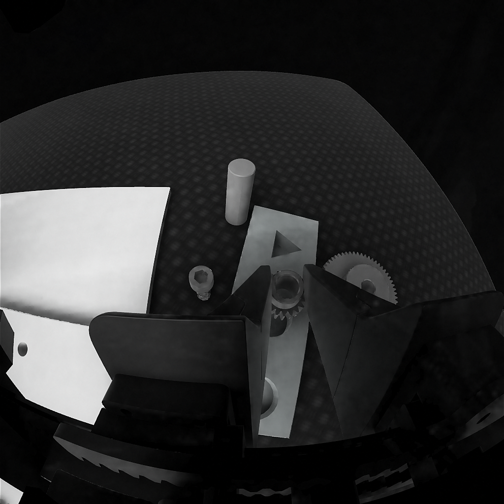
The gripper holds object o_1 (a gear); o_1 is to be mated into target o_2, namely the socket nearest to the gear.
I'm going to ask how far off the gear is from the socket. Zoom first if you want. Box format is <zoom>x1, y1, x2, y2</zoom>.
<zoom>240, 240, 340, 340</zoom>
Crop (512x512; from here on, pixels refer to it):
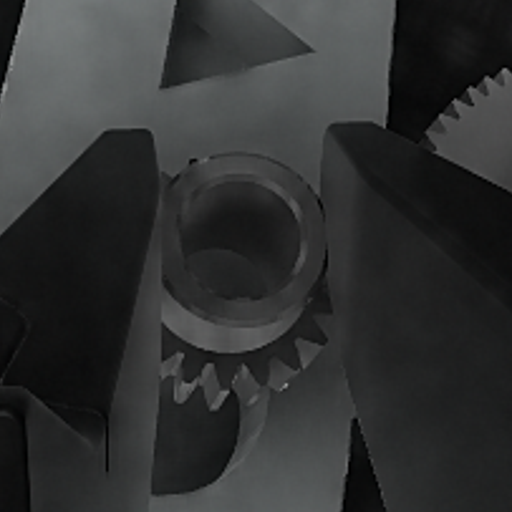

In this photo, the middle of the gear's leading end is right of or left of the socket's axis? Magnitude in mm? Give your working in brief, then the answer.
Leading end at (216, 298), socket at (158, 383)
Gap along the axis ≈ 10.2 mm
Pushed straight in, it lands at (194, 328)
Its miss has a component of 37.6 px right
Scale that way ≈ 9.31 px/mm
Offset = 37.6 / 9.31 = 4.0 mm
So: 4.0 mm right

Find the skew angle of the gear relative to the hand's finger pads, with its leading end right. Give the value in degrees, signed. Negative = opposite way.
-1

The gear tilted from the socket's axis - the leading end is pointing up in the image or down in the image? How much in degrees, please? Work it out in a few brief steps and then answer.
Leading end at (216, 298)
20 mm back along its center line: (240, 238)
If it were straight, that would be at (269, 223)
The difference has a component of 15.3 px down in the image
At about 10.96 px/mm, that's 15.3 / 10.96 = 1.4 mm
Its tail end leans asin(1.4 / 20) = 4° that way, so its leading end points up in the image
So: 4 deg up

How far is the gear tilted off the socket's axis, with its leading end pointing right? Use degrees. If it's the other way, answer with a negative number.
7

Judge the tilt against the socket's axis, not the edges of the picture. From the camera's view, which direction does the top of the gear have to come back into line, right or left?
Right

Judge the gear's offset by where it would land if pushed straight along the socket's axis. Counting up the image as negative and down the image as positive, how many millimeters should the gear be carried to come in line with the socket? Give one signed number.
+6.2 mm
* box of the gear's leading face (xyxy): [102, 191, 328, 409]
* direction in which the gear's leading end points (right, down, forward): [0.01, 0.42, 0.91]
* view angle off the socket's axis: 18 deg
